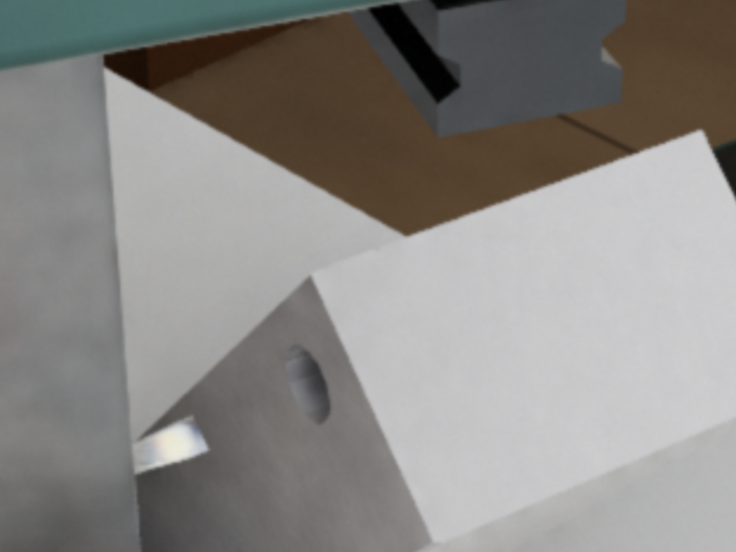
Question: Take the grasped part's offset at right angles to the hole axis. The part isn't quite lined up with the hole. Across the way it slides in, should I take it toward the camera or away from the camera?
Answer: toward
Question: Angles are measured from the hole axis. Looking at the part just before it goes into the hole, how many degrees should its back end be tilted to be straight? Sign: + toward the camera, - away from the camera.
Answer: +19°
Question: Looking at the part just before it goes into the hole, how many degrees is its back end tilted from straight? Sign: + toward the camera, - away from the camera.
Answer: -19°
